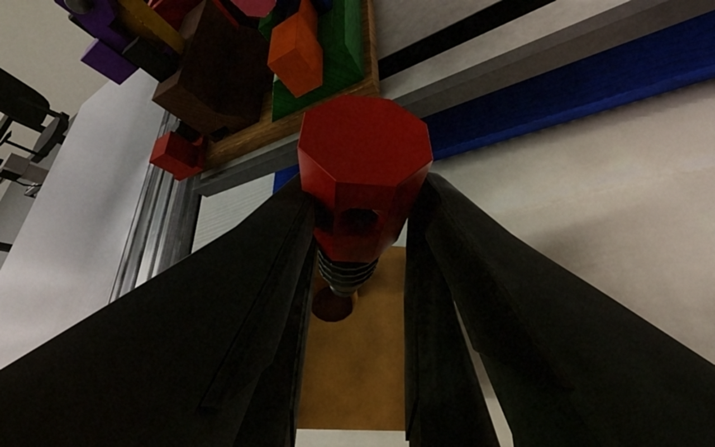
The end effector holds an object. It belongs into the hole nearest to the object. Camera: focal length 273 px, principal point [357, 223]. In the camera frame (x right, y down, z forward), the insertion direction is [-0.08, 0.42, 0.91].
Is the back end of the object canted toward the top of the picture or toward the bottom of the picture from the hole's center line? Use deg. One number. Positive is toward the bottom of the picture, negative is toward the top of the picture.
-8
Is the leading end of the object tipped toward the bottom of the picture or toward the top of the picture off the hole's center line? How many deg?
8° down
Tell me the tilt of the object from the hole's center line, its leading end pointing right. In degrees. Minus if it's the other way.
-1
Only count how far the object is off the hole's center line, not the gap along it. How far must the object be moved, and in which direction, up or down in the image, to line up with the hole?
4.5 mm down
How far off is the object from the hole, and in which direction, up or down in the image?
4.5 mm up
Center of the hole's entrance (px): [332, 295]
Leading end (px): [343, 283]
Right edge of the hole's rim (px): [357, 295]
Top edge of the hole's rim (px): [333, 270]
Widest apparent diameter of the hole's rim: 52 px
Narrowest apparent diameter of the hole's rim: 50 px
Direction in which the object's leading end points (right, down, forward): [-0.10, 0.54, 0.83]
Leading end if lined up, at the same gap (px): [332, 294]
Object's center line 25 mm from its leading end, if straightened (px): [346, 267]
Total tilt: 8°
